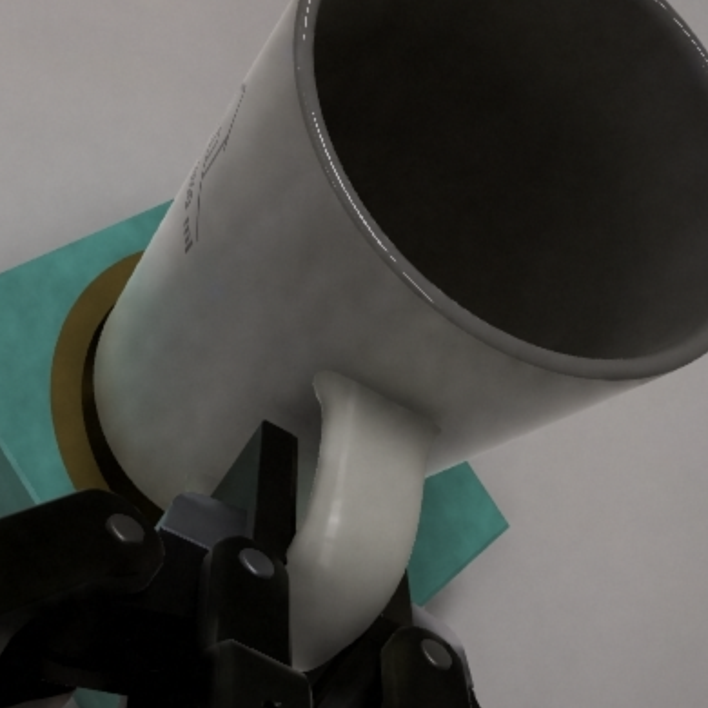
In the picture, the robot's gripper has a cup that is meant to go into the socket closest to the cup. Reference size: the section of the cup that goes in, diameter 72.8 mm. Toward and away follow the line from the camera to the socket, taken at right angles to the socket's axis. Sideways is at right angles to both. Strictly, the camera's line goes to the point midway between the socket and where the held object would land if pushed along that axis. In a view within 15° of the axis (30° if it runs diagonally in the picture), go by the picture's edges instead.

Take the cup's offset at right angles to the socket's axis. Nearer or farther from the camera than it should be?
nearer
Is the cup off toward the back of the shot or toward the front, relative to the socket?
Toward the front
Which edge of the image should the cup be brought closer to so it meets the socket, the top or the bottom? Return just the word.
bottom
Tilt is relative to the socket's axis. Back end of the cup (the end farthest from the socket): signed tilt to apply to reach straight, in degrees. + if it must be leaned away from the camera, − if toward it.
8°
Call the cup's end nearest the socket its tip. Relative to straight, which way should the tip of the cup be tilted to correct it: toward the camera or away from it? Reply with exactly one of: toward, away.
toward
